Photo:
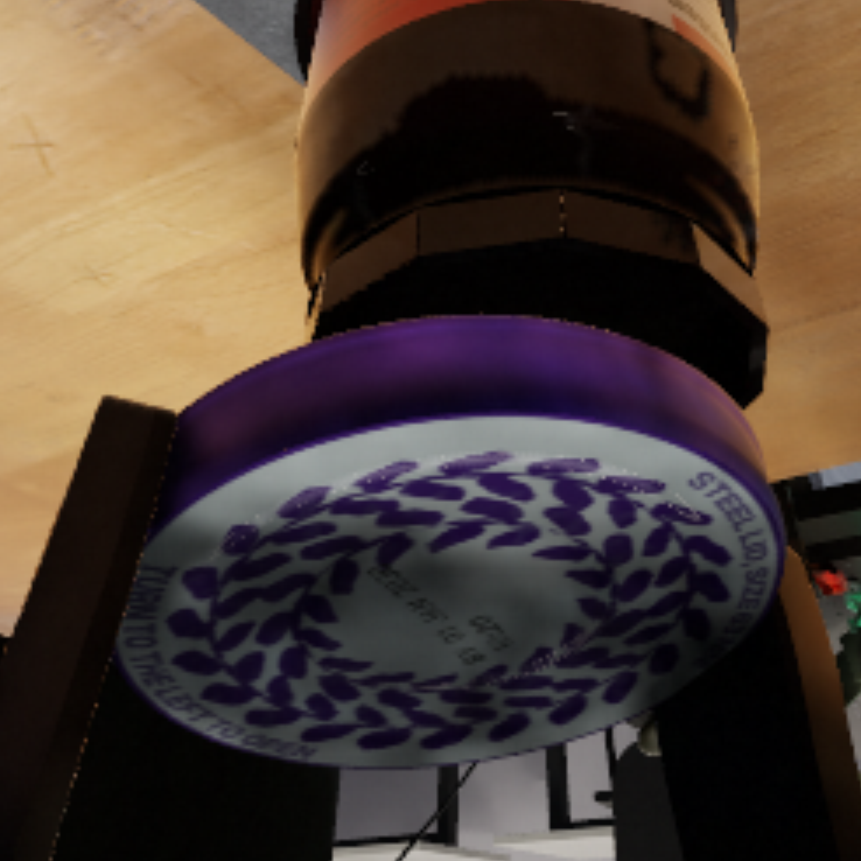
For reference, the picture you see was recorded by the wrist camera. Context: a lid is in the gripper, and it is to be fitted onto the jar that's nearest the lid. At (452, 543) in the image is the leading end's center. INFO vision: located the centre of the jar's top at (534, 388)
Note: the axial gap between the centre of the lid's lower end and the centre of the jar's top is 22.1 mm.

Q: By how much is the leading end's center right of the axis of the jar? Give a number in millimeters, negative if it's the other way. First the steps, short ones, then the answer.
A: Leading end at (452, 543), jar at (534, 388)
Gap along the axis ≈ 22.1 mm
Pushed straight on, it lands at (455, 362)
Its miss has a component of 77.9 px left
Scale that way ≈ 7.94 px/mm
Offset = 77.9 / 7.94 = 9.8 mm
So: -9.8

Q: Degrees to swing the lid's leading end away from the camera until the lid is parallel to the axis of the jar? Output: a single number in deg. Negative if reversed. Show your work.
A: If it were straight, the lid would be seen about 69° from end-on
It's seen about 58° from end-on
Its tail end leans 69 - 58 = 11° toward the camera, so its leading end points away from the camera
So: -11

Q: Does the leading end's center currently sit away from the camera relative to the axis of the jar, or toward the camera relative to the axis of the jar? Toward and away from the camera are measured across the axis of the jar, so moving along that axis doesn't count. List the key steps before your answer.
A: Leading end at (452, 543), jar at (534, 388)
Gap along the axis ≈ 22.1 mm
Pushed straight on, it lands at (455, 362)
Its miss has a component of 27.0 px toward the camera
Scale that way ≈ 4.17 px/mm
Offset = 27.0 / 4.17 = 6.5 mm
So: toward

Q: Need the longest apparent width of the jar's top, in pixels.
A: 469

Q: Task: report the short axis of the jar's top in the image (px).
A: 246

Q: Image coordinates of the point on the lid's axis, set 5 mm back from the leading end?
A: (455, 588)
